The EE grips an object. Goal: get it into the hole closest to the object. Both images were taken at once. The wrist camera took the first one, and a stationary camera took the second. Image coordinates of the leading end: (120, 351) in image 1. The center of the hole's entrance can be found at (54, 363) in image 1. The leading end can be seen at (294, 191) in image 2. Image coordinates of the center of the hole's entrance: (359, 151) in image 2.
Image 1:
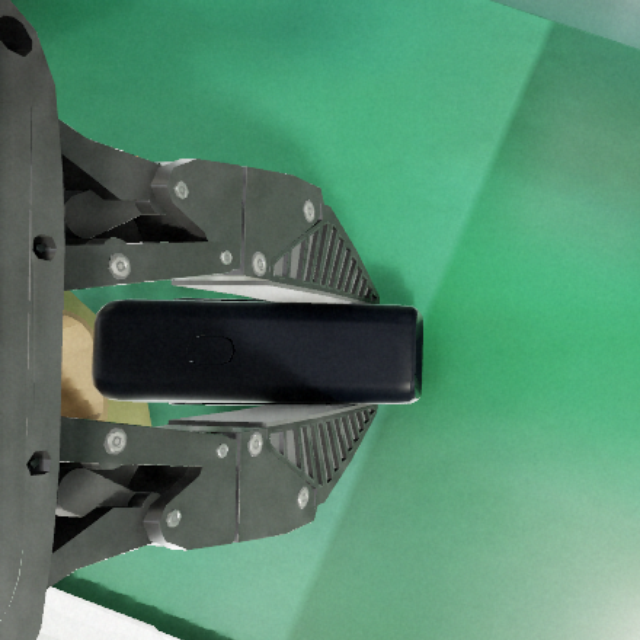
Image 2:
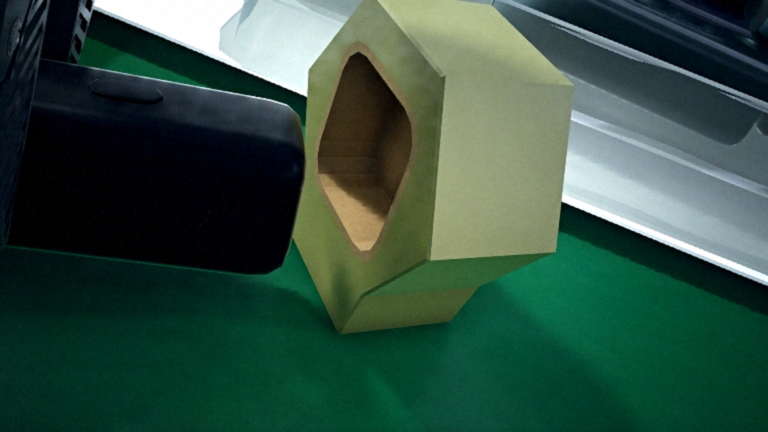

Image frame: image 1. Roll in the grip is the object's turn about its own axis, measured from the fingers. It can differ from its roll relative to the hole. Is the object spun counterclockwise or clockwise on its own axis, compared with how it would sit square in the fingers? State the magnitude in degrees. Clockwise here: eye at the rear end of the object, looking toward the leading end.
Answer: Clockwise, 3°
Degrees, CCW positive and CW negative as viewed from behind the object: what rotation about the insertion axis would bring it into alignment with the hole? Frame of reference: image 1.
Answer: -9°
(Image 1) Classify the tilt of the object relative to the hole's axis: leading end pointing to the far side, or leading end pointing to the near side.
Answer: Far side
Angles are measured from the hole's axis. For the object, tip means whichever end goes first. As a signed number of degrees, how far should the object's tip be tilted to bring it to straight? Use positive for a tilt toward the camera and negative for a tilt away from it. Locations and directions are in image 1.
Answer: +5°
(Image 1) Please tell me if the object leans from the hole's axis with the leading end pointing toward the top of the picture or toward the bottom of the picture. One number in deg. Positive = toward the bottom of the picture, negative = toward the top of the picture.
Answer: -17
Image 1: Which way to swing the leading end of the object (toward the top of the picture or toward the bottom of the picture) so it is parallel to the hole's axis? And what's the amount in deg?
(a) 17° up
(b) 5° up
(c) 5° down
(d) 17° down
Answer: d
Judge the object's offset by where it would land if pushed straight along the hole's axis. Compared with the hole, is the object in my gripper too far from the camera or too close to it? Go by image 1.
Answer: It's too far from the camera.
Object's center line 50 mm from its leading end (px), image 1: (279, 353)
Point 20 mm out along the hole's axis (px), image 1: (120, 344)
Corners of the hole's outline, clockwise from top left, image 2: (353, 38), (421, 131), (366, 266), (311, 167)
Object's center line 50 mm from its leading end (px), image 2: (47, 153)
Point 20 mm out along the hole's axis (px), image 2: (274, 150)
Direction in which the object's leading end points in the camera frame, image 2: [0.96, 0.14, 0.25]
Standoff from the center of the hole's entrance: 14 mm
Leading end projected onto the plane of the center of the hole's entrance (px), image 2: (350, 190)
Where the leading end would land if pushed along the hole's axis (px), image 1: (78, 363)
